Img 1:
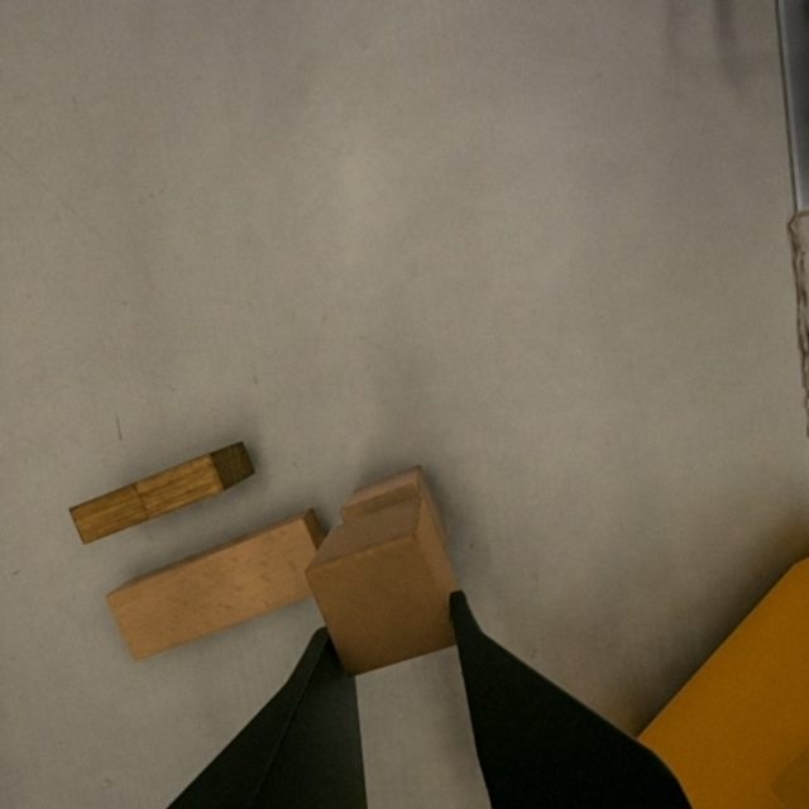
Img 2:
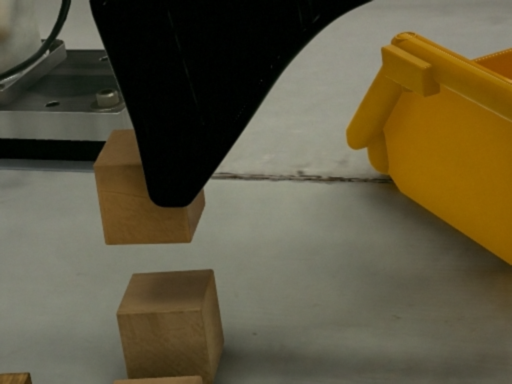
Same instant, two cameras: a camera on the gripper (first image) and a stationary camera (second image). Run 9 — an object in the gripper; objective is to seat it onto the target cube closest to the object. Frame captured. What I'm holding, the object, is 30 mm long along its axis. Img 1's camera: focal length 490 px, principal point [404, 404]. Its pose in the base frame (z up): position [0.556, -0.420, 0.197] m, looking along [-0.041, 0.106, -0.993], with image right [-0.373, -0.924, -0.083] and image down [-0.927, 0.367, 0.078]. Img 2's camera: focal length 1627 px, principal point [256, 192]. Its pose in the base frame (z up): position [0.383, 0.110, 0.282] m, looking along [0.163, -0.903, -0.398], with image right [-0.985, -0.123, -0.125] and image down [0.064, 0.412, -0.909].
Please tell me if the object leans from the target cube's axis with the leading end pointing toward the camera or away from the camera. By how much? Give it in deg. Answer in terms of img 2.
Away, 1.5 degrees
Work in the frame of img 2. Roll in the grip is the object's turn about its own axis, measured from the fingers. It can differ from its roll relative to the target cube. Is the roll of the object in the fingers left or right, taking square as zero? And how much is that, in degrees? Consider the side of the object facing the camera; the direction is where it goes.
Right, 3.1 degrees
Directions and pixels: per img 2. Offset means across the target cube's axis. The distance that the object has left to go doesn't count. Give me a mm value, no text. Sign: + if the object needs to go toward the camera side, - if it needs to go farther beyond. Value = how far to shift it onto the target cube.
3.4
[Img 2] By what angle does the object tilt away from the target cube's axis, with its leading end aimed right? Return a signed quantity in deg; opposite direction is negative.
-1.4
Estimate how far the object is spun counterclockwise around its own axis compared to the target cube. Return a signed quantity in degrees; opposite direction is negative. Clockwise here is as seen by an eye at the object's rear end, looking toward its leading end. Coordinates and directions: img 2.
-1.1
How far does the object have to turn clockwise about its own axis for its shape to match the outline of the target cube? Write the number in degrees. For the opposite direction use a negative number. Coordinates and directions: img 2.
-1.1
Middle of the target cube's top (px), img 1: [392, 534]
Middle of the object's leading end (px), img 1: [394, 556]
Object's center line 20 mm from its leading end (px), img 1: [386, 588]
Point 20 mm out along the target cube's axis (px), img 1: [385, 556]
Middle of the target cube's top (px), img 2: [165, 289]
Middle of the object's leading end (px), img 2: [156, 225]
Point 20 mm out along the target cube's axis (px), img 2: [156, 238]
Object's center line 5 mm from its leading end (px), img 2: [154, 212]
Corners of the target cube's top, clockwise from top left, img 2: [131, 272], [214, 267], [201, 308], [114, 313]
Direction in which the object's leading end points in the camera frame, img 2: [0.10, 0.90, 0.42]
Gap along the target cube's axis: 23.2 mm
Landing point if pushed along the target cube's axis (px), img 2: [166, 285]
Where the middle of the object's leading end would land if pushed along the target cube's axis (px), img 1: [401, 530]
